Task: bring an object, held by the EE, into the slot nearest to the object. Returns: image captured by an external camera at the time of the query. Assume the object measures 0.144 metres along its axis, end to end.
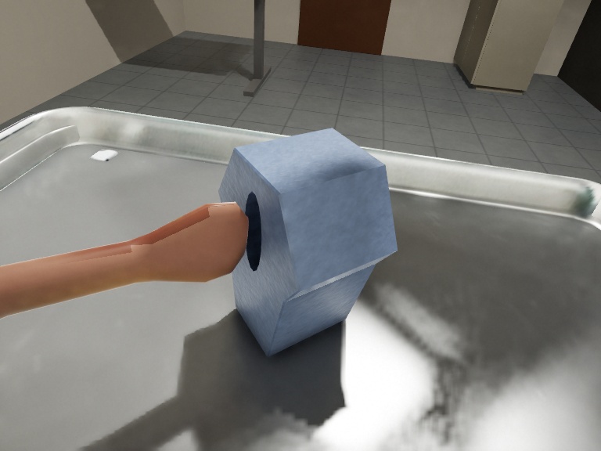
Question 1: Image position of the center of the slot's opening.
(252, 234)

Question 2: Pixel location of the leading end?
(245, 236)

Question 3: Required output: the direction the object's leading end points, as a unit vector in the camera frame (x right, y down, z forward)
[0.83, -0.19, 0.52]

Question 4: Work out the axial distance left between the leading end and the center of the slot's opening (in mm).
3.0 mm

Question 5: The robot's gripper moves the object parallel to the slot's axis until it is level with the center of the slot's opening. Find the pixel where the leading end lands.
(253, 234)

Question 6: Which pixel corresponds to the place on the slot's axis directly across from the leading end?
(245, 236)

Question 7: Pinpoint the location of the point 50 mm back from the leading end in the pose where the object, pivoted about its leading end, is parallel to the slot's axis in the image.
(89, 286)

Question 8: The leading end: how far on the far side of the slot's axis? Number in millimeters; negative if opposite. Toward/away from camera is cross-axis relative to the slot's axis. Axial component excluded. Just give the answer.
-0.4

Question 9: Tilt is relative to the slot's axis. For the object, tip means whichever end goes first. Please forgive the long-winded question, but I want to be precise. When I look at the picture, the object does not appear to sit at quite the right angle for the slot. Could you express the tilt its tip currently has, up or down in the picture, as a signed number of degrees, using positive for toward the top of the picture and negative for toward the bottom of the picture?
-5°

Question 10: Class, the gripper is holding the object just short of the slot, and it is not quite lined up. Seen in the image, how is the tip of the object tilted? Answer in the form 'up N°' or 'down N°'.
down 5°

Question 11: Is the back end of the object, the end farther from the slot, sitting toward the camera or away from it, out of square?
Toward the camera

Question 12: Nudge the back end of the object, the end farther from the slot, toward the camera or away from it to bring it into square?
Away from it

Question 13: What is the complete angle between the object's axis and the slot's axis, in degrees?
6°

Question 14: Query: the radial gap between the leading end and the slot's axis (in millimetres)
0.4 mm
